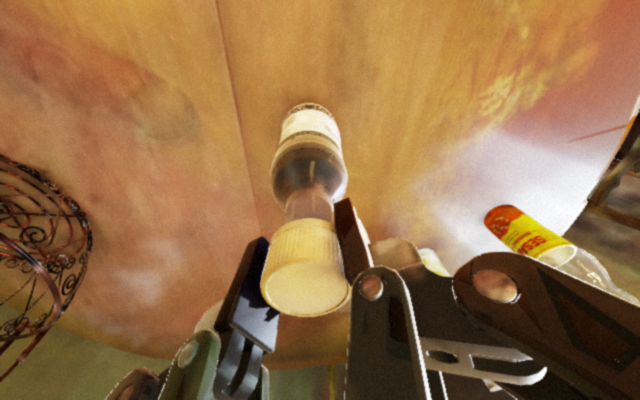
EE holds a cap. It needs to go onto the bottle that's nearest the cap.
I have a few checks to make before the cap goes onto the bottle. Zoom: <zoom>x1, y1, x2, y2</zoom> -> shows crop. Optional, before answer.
<zoom>230, 200, 400, 370</zoom>
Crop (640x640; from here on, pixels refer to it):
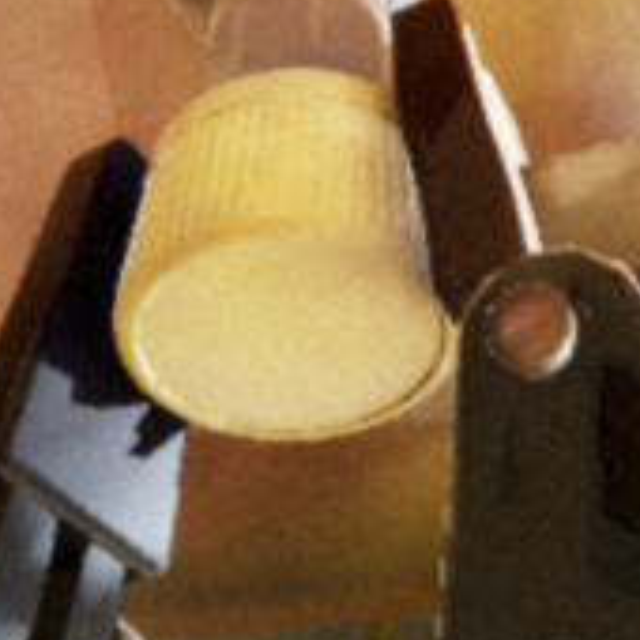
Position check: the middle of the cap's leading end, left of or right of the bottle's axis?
left
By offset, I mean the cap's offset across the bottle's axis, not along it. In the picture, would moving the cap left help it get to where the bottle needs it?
No
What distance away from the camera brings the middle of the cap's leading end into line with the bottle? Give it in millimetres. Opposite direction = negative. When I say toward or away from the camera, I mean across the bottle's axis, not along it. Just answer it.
2.0
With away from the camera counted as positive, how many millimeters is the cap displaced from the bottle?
-2.0 mm
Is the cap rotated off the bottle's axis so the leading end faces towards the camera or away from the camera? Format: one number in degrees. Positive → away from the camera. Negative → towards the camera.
1.1
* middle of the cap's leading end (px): [298, 188]
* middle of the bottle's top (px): [310, 131]
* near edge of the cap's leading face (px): [295, 67]
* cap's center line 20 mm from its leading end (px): [297, 348]
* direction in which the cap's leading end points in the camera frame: [-0.04, -0.51, 0.86]
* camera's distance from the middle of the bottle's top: 9.9 cm
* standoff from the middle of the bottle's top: 11.7 mm
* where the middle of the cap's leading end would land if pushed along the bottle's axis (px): [297, 119]
